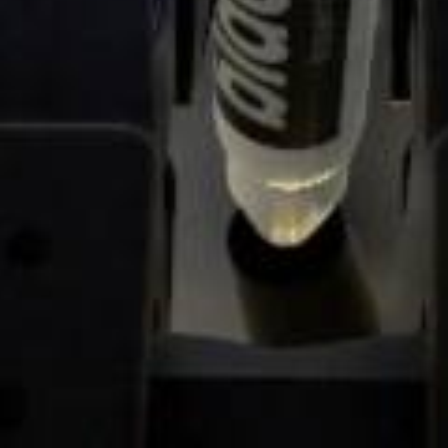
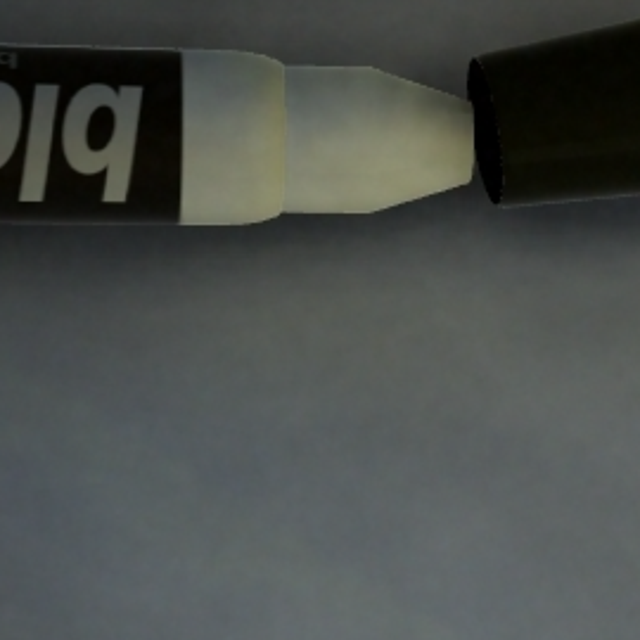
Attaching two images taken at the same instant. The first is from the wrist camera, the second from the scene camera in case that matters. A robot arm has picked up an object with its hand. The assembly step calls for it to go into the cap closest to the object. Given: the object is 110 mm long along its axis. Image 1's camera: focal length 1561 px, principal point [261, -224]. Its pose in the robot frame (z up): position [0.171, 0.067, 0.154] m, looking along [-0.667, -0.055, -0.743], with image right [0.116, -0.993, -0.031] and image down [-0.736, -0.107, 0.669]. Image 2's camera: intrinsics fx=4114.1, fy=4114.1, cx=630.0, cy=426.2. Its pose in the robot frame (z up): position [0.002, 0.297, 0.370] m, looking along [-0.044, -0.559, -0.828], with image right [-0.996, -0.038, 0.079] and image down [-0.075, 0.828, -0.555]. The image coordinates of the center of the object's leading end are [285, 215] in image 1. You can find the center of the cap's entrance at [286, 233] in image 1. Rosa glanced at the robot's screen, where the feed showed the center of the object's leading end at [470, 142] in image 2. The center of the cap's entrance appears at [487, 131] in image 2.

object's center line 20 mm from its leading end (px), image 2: [267, 138]
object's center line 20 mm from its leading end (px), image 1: [289, 125]
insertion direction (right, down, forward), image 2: [0.96, -0.17, 0.20]
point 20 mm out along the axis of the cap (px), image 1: [257, 139]
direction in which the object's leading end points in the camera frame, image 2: [0.99, 0.01, 0.14]

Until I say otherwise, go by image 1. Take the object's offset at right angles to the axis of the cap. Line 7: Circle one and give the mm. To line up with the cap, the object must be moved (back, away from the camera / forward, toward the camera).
Forward, toward the camera, 1 mm

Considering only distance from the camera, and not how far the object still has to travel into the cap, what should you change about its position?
Move it closer to the camera
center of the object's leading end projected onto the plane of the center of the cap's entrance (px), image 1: [287, 223]

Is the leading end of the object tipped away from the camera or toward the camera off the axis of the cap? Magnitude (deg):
away, 5°

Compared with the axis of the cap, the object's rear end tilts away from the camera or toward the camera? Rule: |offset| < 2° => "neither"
toward
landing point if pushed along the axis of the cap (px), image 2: [486, 139]
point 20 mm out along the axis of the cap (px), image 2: [288, 163]

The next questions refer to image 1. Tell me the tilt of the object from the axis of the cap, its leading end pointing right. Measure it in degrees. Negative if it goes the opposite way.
-10

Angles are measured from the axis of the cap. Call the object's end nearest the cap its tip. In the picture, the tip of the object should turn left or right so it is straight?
right

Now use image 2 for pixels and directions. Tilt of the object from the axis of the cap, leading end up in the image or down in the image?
down

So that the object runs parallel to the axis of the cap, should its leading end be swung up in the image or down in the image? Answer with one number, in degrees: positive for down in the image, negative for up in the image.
-10
